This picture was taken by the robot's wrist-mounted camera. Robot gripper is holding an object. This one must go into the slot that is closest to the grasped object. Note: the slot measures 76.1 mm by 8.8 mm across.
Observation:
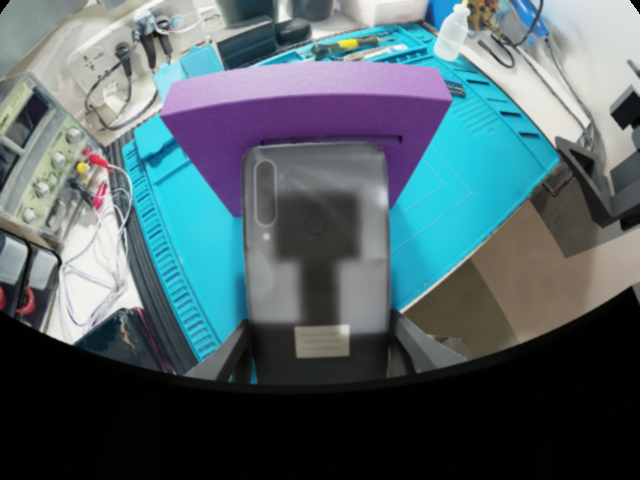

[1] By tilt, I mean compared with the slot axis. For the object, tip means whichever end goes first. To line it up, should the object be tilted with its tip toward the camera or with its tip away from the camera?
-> Tilt it 20° with its tip away from the camera.
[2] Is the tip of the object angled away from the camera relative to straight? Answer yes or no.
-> no
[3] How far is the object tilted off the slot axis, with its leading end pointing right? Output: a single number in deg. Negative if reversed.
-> 2
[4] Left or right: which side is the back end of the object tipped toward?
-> Left
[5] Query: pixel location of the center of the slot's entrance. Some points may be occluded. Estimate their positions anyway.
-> (332, 140)
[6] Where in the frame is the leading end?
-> (313, 143)
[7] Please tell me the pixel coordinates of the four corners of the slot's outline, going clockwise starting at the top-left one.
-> (259, 139), (404, 135), (400, 145), (262, 149)
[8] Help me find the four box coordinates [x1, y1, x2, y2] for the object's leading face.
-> [251, 140, 376, 148]
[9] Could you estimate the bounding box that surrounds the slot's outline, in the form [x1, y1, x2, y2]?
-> [259, 135, 404, 149]
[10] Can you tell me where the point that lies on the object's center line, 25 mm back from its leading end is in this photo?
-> (314, 190)
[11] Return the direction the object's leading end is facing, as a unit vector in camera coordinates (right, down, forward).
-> [-0.04, -1.00, -0.04]
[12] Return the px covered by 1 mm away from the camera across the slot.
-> 1.2
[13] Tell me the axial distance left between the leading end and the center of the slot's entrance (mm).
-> 1.6
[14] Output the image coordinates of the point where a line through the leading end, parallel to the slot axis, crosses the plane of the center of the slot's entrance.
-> (313, 141)
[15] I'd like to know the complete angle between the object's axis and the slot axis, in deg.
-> 20
